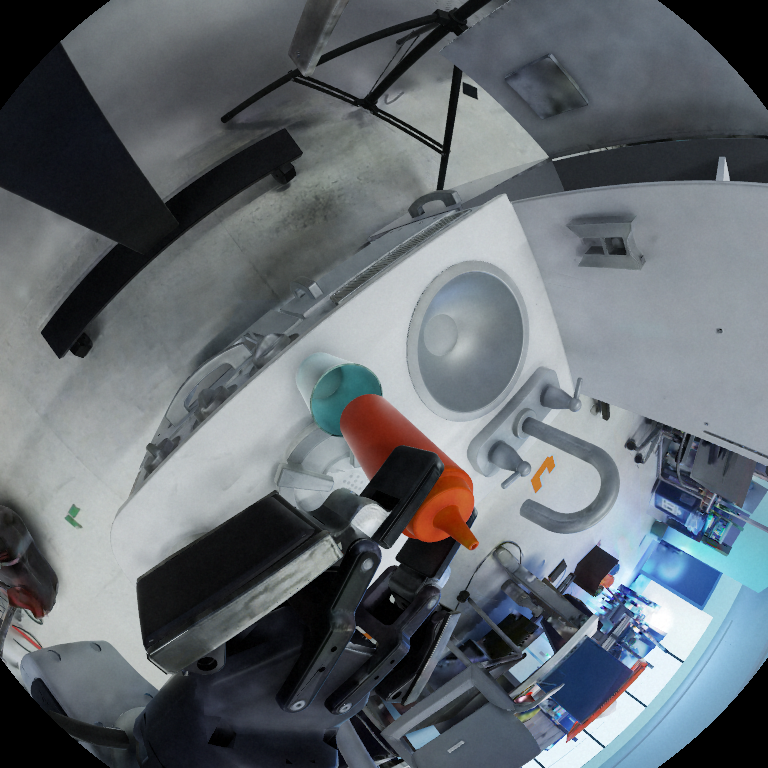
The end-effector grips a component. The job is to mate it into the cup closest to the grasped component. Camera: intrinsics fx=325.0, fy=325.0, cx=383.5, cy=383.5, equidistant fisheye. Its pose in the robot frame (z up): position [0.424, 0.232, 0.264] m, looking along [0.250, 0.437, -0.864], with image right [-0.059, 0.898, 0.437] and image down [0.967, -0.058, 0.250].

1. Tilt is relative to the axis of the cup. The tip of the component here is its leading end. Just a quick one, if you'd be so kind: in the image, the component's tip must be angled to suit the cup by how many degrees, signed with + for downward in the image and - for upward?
+3.1°
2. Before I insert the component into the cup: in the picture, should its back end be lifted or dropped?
Lifted
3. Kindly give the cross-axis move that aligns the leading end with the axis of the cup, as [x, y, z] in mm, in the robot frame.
[-9.4, -8.8, 0.0]
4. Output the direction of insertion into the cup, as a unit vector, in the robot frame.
[0.00, 0.00, -1.00]
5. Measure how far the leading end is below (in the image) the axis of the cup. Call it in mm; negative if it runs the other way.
10.0
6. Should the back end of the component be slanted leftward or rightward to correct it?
It should be slanted rightward.
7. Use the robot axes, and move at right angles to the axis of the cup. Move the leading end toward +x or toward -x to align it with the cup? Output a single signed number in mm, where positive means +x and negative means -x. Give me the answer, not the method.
-9.4
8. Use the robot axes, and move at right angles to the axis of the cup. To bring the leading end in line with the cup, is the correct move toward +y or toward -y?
-y
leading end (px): [366, 420]
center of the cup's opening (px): [348, 401]
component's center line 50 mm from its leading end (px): [401, 462]
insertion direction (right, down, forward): [-0.44, -0.25, 0.86]
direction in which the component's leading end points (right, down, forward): [-0.37, -0.31, 0.88]
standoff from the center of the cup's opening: 9.4 mm
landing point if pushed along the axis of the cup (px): [360, 414]
